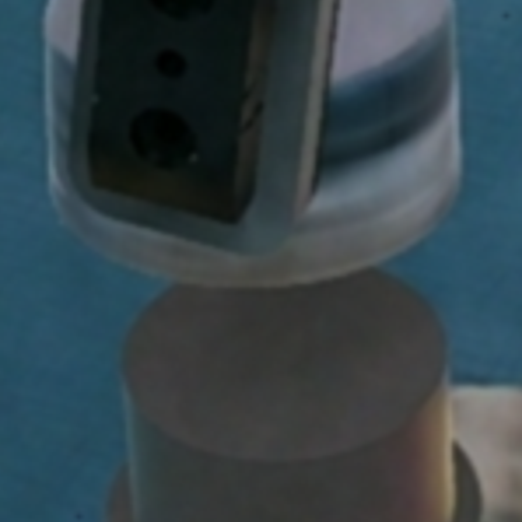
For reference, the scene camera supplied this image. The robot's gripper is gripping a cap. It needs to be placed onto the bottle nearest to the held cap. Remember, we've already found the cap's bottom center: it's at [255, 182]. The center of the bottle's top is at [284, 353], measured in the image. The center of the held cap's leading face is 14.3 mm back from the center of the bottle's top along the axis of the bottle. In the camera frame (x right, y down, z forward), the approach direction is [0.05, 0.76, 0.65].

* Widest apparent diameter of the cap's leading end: 410 px
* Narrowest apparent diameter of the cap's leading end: 211 px
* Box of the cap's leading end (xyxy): [50, 79, 460, 290]
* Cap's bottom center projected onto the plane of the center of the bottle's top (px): [263, 299]
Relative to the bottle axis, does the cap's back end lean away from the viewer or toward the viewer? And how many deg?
6° away
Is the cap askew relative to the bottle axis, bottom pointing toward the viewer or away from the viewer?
Toward
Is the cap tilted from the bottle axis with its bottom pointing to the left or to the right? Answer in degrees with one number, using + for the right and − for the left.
-2
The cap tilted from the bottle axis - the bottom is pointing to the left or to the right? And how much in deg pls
2° left
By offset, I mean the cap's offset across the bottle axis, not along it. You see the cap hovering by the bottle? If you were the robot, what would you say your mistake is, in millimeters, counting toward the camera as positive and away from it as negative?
-8.7 mm
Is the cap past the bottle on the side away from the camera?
Yes
